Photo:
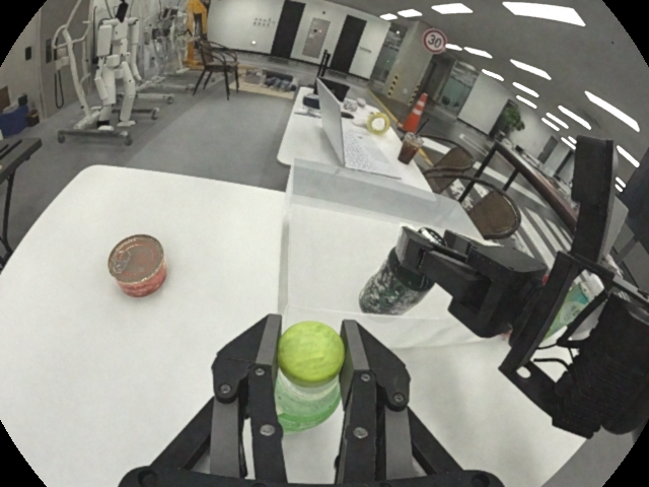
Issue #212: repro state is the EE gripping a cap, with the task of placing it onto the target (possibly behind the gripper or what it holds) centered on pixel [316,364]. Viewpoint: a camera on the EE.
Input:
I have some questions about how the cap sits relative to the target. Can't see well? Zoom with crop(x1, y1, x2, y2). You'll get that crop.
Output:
crop(230, 300, 350, 420)
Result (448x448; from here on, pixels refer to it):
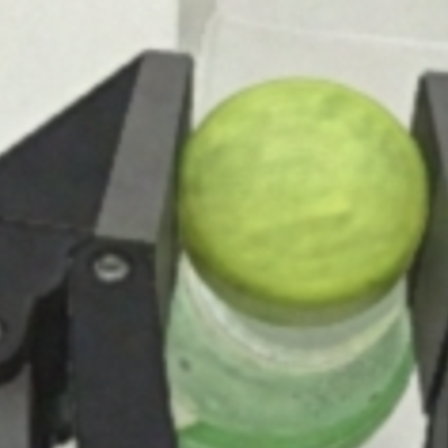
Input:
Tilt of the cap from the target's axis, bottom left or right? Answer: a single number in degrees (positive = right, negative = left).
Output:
10
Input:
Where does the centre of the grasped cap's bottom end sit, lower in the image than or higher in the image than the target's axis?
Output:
higher
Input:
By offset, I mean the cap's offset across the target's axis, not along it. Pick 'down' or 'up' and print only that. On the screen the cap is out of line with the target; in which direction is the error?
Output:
up
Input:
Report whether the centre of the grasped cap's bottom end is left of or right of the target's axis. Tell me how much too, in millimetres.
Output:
left, 4 mm
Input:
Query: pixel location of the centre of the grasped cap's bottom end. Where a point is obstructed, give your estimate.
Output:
(298, 214)
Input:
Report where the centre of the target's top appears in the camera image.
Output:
(321, 241)
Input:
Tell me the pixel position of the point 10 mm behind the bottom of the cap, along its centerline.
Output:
(303, 186)
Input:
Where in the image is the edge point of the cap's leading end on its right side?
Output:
(419, 217)
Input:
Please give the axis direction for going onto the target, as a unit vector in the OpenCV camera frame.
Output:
[-0.28, 0.68, 0.68]
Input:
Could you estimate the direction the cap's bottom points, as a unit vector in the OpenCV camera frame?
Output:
[-0.10, 0.71, 0.70]
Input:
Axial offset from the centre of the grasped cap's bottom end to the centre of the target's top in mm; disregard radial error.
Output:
3 mm
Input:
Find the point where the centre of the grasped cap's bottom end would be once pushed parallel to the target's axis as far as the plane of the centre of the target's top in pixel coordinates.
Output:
(292, 222)
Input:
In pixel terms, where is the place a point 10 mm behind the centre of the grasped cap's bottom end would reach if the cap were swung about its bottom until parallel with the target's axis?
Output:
(318, 188)
